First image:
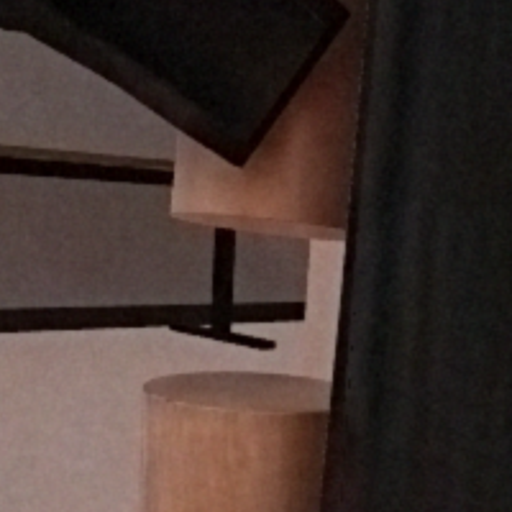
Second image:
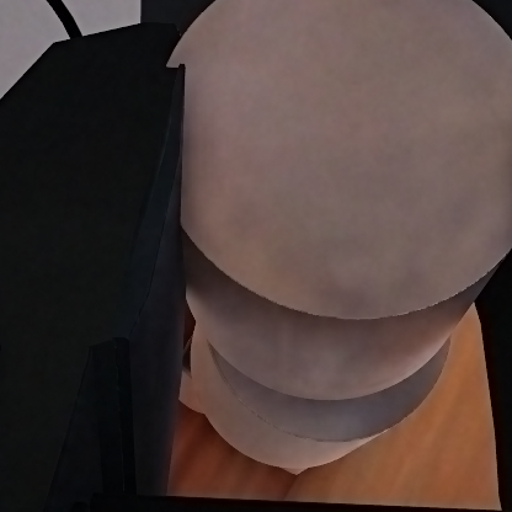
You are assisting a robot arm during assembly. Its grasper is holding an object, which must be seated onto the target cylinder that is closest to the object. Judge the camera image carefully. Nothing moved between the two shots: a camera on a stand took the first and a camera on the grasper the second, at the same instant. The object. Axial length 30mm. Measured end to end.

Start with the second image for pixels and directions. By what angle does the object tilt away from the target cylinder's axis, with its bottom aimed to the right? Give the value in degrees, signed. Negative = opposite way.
6

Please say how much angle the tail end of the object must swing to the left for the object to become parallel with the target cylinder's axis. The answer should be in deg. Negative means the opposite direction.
-6

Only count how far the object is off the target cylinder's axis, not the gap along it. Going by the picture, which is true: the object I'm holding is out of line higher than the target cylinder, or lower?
higher

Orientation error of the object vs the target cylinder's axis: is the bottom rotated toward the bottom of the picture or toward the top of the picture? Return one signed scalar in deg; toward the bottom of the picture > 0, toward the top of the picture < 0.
1

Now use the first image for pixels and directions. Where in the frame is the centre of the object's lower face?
(280, 228)

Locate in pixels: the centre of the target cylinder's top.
(256, 389)

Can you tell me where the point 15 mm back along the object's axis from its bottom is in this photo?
(293, 113)

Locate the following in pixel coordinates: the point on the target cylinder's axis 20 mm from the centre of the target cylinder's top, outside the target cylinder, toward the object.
(264, 235)

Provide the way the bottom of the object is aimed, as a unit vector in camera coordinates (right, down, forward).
[-0.11, 0.99, 0.06]

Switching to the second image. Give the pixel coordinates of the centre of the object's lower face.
(325, 247)

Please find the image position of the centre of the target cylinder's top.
(330, 307)

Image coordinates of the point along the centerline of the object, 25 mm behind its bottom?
(345, 147)

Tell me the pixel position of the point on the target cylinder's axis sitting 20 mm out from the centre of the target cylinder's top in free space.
(364, 261)

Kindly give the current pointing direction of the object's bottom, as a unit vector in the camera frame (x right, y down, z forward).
[-0.05, 0.48, 0.87]

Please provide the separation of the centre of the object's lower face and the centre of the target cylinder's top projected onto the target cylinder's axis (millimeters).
20.8 mm

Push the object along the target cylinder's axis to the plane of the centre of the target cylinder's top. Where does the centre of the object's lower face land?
(295, 298)

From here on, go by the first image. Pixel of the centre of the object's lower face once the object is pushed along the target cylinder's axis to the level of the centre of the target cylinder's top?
(272, 385)

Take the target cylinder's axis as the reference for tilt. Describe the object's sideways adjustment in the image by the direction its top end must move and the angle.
Left, 3°

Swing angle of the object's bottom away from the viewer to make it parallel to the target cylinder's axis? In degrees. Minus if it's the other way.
5

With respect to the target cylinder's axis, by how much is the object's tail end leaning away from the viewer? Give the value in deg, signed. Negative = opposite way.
5

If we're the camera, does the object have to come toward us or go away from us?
toward us

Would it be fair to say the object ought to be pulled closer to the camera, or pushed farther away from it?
pulled
